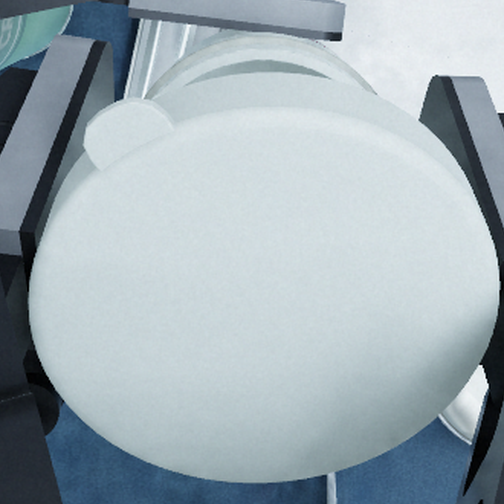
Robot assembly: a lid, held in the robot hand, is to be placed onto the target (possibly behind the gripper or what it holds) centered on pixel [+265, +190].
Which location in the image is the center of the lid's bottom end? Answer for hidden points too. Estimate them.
(271,270)
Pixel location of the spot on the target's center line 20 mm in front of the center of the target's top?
(267,227)
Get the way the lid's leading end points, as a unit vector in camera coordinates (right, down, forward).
[-0.15, -0.50, 0.85]
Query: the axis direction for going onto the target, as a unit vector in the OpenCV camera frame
[-0.16, -0.25, 0.95]
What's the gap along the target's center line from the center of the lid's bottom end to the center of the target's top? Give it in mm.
36.0 mm
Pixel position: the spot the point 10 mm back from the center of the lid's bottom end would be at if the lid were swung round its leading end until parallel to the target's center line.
(273,300)
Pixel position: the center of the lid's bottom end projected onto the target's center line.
(270,266)
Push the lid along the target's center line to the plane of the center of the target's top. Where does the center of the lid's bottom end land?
(266,193)
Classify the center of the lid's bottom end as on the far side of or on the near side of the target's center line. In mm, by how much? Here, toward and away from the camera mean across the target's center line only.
Far side, 0.5 mm
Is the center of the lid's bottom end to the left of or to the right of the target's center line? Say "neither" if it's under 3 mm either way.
neither
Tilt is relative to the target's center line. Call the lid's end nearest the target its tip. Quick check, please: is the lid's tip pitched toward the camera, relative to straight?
Yes
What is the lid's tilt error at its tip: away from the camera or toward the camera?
The tip is off by 16° toward the camera.
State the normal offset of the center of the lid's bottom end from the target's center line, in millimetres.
0.6 mm
